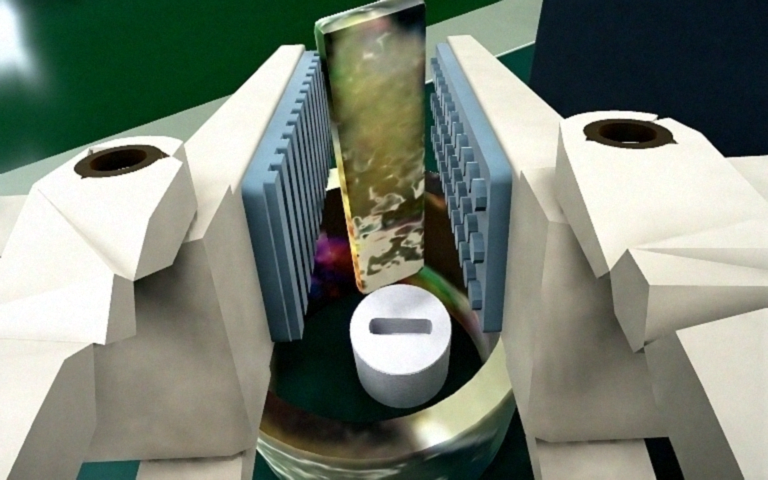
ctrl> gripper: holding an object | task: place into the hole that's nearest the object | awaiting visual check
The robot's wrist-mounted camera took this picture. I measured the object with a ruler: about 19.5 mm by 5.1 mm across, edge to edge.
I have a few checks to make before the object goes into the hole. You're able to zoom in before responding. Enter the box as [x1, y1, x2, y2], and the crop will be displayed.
[180, 40, 580, 440]
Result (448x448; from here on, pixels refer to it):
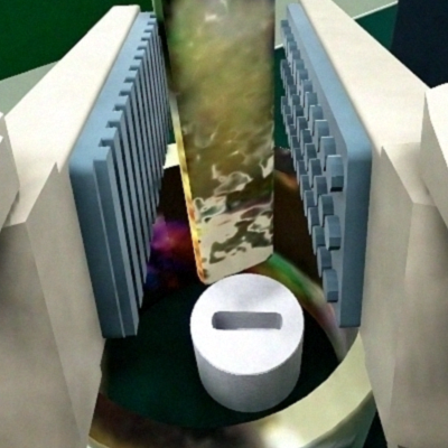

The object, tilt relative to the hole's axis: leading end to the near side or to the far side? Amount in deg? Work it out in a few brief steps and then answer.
If it were straight, the object would be seen about 33° from end-on
It's seen about 33° from end-on
Its back end leans 33 - 33 = 0°
=> 0°

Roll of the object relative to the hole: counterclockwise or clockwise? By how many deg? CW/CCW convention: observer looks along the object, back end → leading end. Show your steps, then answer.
Across its leading end, its midline runs from (200, 281) to (270, 252)
Matched to the hole, that would run from (197, 266) to (274, 266)
So it's rolled about 27° counterclockwise
=> 27° counterclockwise

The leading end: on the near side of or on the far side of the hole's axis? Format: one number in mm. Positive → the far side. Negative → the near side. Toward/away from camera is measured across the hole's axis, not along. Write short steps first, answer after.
Leading end at (236, 266), hole at (247, 321)
Gap along the axis ≈ 29.2 mm
Pushed straight in, it lands at (239, 322)
Its miss has a component of 1.5 px to the near side
Scale that way ≈ 3.11 px/mm
Offset = 1.5 / 3.11 = 0.5 mm
=> -0.5

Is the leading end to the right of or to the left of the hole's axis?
left

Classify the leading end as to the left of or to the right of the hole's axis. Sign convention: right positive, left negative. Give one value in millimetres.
-2.1

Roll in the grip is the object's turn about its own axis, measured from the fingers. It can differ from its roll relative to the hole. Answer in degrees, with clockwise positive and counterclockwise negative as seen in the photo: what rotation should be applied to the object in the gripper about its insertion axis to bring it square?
+23°

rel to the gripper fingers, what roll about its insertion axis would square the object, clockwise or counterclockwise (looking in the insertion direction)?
clockwise

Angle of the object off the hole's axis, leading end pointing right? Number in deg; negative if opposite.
0

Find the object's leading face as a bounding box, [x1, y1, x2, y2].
[199, 246, 272, 286]

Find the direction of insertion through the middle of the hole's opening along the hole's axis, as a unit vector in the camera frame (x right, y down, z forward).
[0.05, 0.60, 0.80]

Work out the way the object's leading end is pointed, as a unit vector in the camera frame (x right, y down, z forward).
[0.05, 0.60, 0.80]
